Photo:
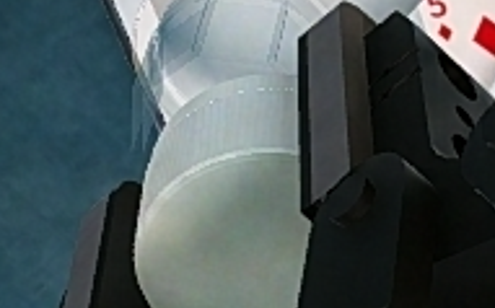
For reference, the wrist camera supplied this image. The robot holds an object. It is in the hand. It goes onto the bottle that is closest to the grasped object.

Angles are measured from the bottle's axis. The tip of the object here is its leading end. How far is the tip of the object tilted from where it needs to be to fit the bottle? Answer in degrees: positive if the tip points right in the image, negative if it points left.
-6°
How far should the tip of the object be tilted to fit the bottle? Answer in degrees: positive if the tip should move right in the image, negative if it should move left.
+6°
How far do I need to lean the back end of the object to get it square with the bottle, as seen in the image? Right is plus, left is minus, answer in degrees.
-6°
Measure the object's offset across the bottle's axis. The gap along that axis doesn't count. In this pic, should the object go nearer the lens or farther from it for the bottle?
Nearer
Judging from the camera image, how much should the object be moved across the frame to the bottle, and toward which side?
7 mm toward the left
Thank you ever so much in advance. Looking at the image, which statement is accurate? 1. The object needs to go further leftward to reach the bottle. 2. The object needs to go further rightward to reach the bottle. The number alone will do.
1
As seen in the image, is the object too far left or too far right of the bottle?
Too far right
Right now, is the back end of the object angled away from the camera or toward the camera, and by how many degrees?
Toward the camera, 3 degrees
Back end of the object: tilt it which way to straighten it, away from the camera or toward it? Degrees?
Away from the camera, 3°
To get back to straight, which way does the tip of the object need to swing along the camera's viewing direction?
Toward the camera
